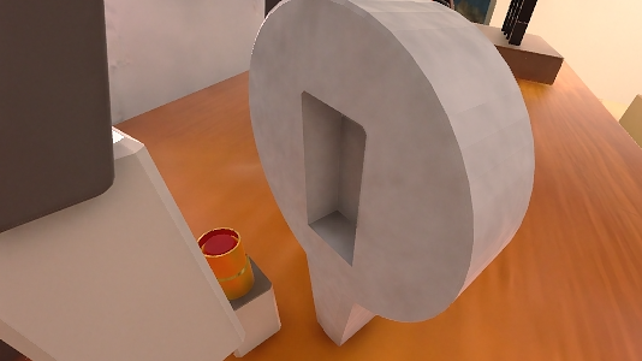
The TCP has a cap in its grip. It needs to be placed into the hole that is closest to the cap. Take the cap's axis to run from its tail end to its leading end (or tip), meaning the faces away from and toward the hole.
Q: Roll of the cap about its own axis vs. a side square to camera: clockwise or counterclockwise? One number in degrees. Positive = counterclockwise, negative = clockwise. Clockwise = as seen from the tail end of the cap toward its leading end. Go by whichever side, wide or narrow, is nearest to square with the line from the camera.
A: -33
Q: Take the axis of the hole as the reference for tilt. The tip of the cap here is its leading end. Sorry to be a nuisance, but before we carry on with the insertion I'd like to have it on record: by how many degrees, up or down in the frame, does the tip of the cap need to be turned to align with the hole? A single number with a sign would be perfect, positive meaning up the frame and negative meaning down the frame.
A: -6°
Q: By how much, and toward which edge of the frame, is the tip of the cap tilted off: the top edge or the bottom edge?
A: 6° toward the top edge
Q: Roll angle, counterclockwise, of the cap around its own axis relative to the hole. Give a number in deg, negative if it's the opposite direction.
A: 10
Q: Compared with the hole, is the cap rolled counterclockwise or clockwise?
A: counterclockwise
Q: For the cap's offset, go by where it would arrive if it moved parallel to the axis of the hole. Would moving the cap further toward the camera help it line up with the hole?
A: No
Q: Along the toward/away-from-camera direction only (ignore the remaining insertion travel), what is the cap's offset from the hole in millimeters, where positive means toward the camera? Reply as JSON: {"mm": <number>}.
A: {"mm": 5.3}
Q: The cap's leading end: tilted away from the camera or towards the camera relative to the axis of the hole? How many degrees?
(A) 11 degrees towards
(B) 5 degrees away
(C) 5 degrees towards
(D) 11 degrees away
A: B
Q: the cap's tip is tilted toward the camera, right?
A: no
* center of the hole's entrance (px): (329, 189)
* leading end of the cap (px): (181, 239)
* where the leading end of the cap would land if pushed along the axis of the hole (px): (334, 175)
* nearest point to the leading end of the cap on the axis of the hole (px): (186, 252)
